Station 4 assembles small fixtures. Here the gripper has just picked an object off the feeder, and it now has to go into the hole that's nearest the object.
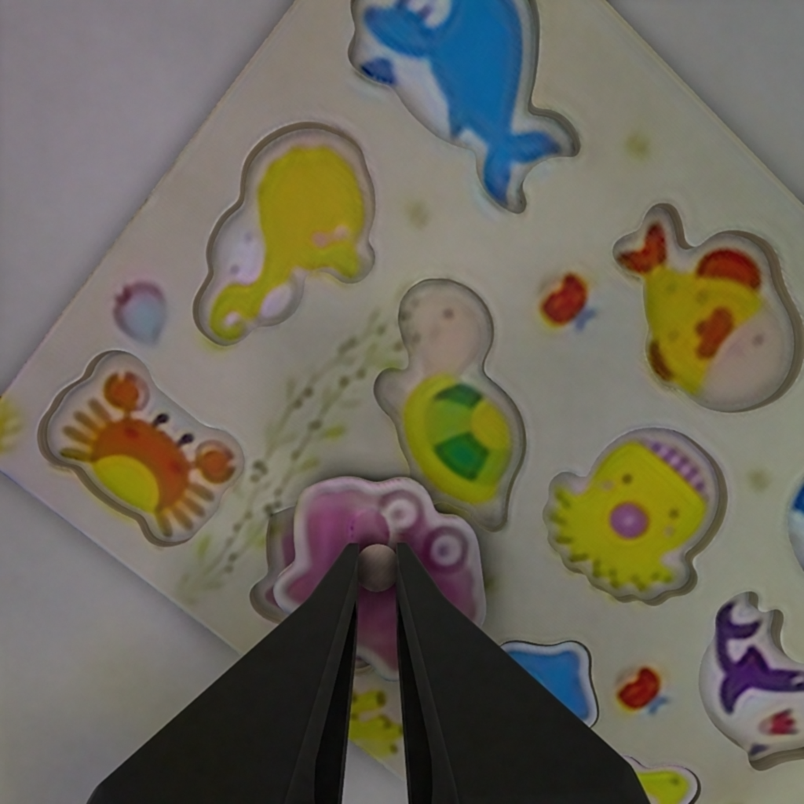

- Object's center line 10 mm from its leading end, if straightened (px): (382, 584)
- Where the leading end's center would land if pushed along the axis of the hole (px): (384, 550)

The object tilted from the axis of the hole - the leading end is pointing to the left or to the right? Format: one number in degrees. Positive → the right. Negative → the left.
-2

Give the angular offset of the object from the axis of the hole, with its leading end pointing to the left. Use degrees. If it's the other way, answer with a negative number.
2
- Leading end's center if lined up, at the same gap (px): (345, 602)
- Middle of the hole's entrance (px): (349, 584)

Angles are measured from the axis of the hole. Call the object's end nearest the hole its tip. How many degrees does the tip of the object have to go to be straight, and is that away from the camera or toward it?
10°, toward the camera

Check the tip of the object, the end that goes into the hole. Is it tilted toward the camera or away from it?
Away from it
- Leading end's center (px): (383, 565)

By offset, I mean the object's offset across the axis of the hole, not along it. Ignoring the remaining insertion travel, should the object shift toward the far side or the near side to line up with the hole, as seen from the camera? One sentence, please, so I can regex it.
It should shift toward the far side.

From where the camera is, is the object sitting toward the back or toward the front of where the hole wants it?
front
